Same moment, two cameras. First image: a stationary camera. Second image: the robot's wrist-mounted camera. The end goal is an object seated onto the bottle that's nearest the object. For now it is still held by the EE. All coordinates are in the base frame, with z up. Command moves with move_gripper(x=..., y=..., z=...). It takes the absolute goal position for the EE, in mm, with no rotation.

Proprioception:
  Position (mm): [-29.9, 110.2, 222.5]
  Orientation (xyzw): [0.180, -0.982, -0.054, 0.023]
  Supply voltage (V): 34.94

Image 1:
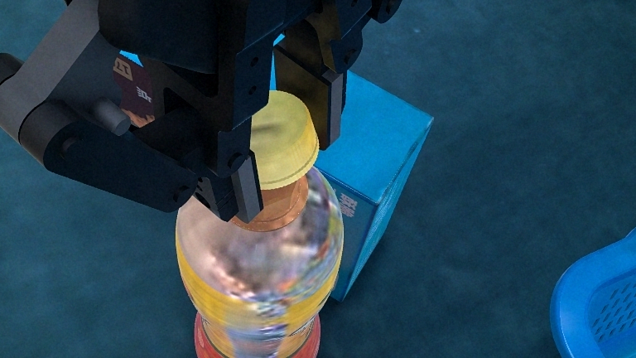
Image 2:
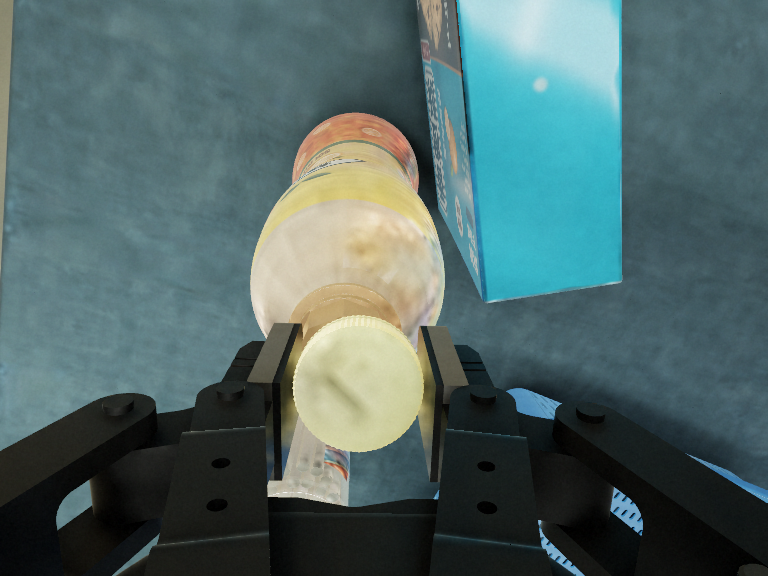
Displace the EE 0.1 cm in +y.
move_gripper(x=-29.9, y=111.2, z=222.5)
